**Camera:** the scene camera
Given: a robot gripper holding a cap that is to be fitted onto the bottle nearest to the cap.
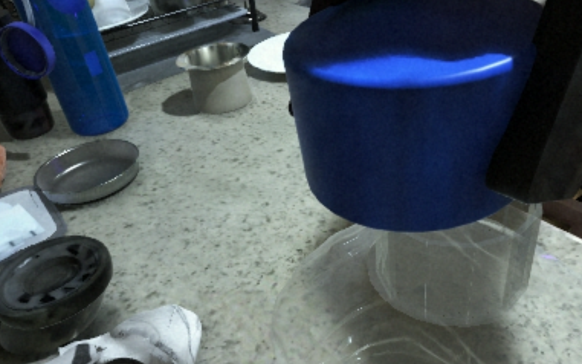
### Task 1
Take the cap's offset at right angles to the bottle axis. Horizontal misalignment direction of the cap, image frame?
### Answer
left

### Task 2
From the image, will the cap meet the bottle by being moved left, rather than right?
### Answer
No

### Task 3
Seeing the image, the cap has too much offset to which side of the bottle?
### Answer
The left

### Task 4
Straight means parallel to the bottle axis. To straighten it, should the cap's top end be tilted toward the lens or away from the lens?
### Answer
Away from the lens, 2 degrees.

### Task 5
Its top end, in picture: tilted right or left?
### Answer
left

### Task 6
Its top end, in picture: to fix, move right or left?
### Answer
right

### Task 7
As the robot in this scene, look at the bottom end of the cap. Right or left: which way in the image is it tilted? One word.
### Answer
right

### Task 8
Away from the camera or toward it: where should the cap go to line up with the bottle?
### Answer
Away from it
